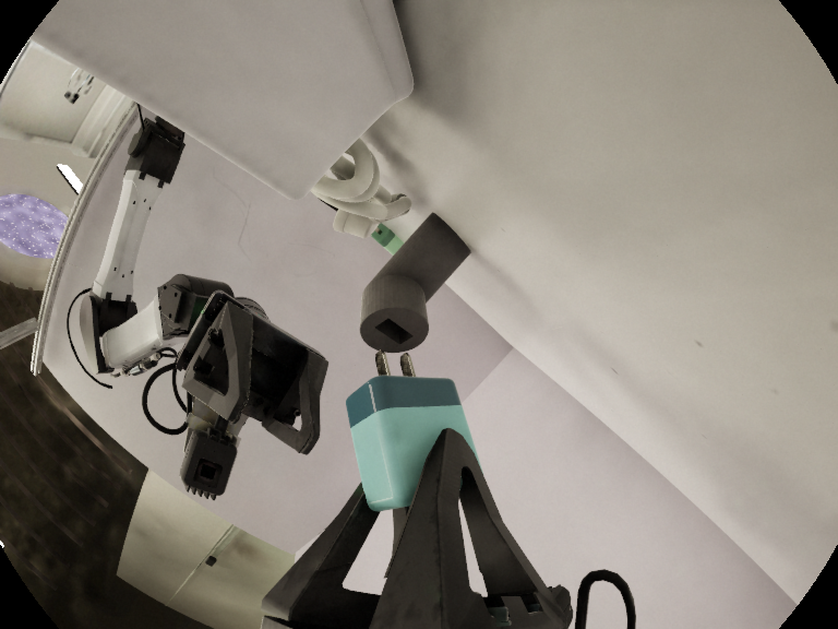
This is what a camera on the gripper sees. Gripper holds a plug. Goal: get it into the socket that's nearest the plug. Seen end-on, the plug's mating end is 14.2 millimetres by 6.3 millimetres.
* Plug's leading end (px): (391, 353)
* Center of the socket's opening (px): (394, 331)
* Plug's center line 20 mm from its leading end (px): (402, 397)
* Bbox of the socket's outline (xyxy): [374, 318, 413, 344]
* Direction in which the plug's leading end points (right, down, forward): [-0.25, -0.83, 0.50]
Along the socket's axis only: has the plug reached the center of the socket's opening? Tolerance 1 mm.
No
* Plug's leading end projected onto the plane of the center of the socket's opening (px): (391, 335)
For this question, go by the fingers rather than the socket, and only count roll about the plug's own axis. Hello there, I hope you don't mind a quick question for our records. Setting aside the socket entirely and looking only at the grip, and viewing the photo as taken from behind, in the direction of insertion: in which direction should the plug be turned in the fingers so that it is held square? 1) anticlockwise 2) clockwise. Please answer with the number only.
2
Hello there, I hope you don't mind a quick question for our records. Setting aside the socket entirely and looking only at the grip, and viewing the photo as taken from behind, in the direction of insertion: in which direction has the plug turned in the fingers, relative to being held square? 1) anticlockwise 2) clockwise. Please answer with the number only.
1
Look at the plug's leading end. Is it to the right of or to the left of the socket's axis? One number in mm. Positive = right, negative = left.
-1.4
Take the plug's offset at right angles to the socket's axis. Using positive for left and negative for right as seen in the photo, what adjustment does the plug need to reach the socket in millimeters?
-1.4 mm
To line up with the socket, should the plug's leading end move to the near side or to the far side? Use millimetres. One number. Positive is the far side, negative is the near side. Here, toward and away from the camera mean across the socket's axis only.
-2.5
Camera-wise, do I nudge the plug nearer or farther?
nearer
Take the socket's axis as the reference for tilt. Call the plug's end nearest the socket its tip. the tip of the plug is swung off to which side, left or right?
left
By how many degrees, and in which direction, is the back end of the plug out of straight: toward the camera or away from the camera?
12°, away from the camera
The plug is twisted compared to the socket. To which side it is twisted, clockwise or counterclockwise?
Counterclockwise
